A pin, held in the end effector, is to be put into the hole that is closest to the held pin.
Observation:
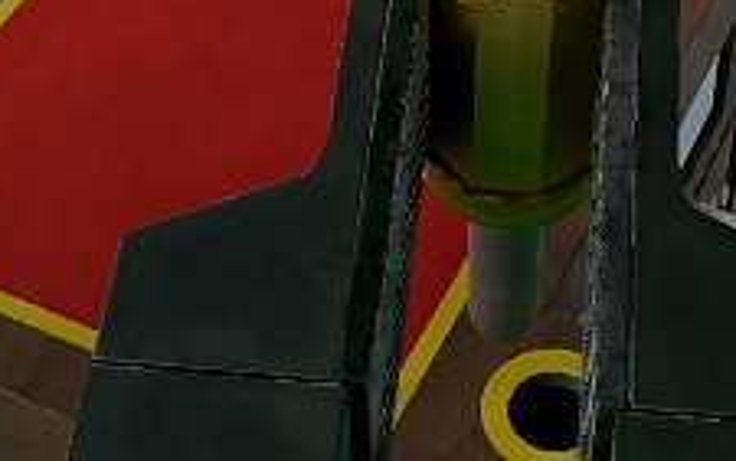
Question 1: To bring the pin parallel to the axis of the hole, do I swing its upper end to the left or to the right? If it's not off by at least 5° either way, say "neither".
neither
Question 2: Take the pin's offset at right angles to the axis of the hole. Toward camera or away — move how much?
3.3 mm toward the camera.
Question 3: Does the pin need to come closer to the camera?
Yes.
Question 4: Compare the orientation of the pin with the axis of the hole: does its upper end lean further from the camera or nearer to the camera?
nearer
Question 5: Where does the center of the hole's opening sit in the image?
(554, 410)
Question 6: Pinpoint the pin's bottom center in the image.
(501, 324)
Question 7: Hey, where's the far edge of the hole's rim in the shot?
(556, 375)
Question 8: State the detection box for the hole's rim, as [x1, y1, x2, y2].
[513, 375, 596, 446]
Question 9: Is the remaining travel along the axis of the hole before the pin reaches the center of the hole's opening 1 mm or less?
no
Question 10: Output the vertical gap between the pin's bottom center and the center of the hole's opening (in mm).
7.4 mm
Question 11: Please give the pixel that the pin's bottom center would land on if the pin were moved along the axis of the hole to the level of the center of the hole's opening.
(499, 375)
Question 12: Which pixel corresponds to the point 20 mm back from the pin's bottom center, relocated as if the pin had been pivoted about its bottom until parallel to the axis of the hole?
(508, 170)
